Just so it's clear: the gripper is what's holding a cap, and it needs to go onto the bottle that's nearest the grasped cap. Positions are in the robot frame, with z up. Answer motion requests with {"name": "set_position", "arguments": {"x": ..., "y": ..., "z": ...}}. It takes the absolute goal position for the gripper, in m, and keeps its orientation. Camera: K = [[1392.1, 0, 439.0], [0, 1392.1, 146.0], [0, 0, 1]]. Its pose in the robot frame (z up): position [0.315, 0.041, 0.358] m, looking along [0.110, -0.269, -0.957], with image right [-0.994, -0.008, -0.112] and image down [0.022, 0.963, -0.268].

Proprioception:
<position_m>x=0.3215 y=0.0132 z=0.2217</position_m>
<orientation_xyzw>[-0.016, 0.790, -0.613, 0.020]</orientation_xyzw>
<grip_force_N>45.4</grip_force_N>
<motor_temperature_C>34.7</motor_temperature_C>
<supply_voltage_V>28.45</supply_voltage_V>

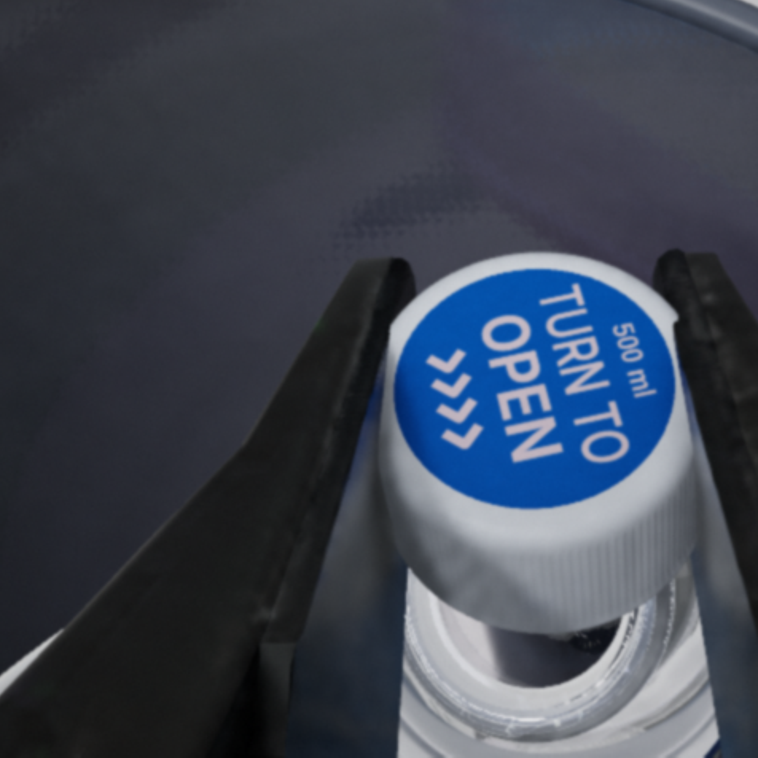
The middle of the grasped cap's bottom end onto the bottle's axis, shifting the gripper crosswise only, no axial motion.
{"name": "set_position", "arguments": {"x": 0.3244, "y": 0.0245, "z": 0.2217}}
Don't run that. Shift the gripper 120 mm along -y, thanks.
{"name": "set_position", "arguments": {"x": 0.3215, "y": -0.1068, "z": 0.2217}}
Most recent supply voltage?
28.45 V
